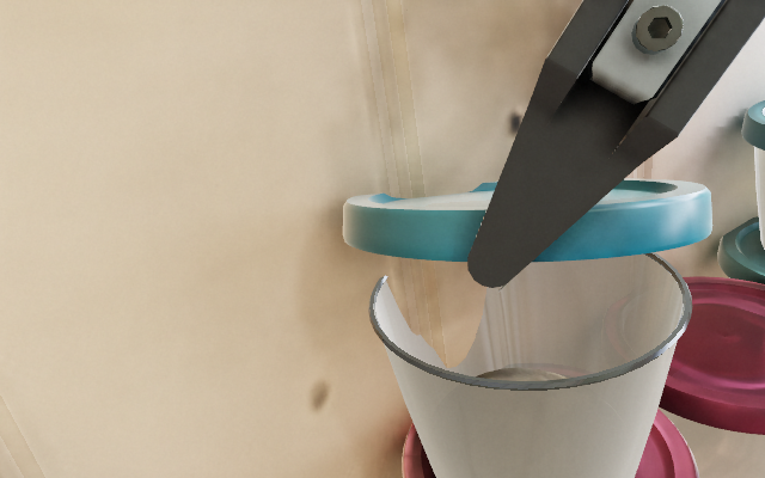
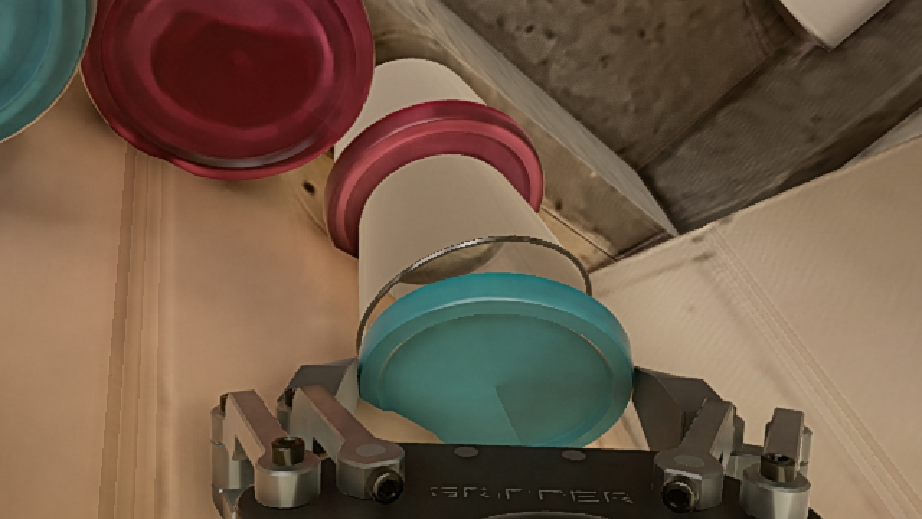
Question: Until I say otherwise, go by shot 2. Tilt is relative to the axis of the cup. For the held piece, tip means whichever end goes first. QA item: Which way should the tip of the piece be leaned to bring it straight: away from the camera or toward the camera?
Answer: The tip should be leaned 5.8° toward the camera.

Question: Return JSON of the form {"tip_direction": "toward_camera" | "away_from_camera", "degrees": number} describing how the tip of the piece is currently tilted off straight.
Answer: {"tip_direction": "away_from_camera", "degrees": 5.8}

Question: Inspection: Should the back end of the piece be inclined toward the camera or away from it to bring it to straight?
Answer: The back end should be inclined 5.8° away from the camera.

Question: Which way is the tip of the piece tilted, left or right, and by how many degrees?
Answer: Right, 14.8 degrees
